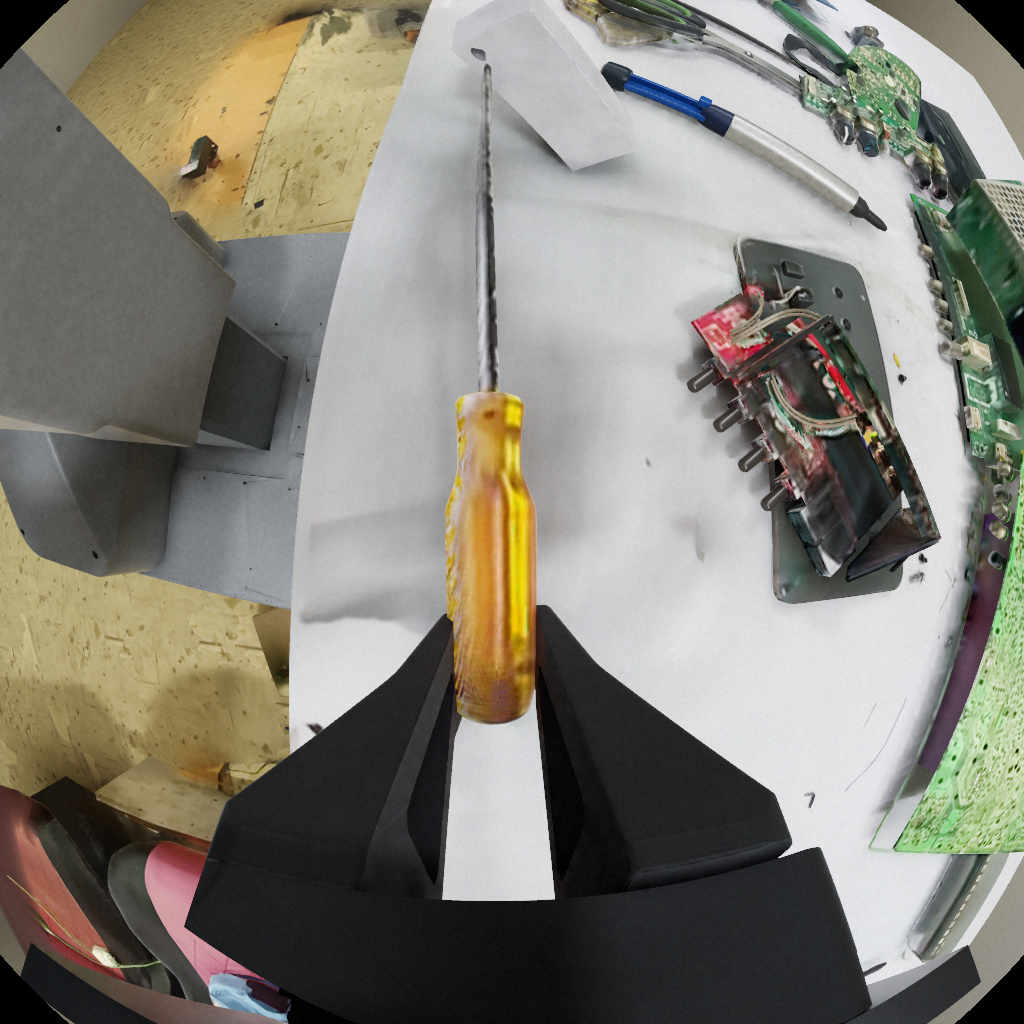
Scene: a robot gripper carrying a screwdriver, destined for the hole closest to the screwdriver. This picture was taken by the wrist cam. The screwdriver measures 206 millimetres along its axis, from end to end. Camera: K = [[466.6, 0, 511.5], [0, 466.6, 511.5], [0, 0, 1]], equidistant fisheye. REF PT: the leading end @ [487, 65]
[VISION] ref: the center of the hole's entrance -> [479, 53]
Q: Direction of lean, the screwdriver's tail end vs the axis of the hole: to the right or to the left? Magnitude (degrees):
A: Right, 1°
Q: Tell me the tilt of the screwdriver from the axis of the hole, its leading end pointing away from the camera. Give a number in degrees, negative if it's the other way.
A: -3
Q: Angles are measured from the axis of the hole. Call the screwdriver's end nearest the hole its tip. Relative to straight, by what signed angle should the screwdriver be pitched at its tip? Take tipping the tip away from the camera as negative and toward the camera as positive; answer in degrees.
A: -3°
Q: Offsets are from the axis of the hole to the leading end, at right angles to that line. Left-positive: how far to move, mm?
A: 3.3 mm
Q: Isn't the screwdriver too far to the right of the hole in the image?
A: Yes
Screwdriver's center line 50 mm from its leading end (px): [485, 157]
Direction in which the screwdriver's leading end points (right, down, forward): [-0.01, -1.00, -0.03]
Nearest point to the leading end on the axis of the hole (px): [478, 65]
